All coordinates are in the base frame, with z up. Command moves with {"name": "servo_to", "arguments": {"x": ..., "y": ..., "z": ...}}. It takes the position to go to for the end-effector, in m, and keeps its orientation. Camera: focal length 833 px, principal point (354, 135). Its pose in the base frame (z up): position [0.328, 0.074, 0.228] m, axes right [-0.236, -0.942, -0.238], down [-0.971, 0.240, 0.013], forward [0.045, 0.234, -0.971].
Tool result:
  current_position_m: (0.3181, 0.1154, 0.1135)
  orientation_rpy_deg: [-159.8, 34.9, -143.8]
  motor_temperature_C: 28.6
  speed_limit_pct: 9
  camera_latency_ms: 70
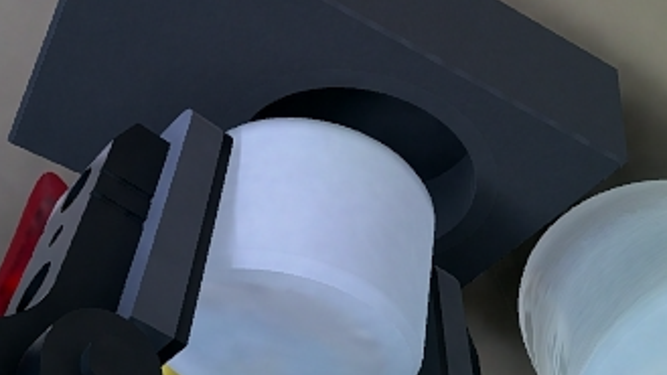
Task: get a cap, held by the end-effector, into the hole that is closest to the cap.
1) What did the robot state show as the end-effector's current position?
(0.3181, 0.1154, 0.1135)

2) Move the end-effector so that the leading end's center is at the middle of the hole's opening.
{"name": "servo_to", "arguments": {"x": 0.3204, "y": 0.1103, "z": 0.1044}}
